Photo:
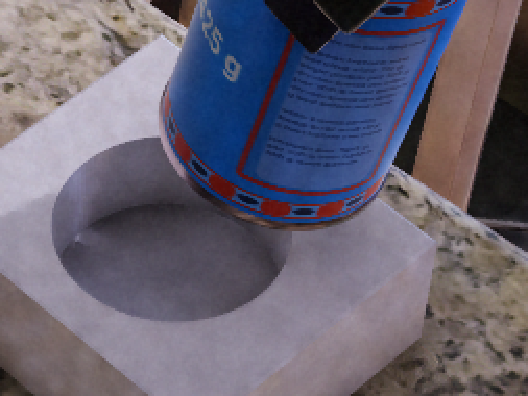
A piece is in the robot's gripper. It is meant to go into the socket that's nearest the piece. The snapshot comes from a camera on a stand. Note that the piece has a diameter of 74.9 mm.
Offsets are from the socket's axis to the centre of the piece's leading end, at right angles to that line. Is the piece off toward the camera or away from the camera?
away from the camera
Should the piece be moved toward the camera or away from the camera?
toward the camera
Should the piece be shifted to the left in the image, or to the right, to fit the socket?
It should be shifted to the left.
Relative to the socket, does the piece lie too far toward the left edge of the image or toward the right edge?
It lies too far toward the right edge.
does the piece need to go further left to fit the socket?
yes
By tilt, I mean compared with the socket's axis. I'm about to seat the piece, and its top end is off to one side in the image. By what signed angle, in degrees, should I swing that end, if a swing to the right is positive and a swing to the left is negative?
-11.0°
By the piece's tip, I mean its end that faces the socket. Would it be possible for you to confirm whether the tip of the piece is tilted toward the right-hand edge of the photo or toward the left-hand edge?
It is tilted toward the left-hand edge.
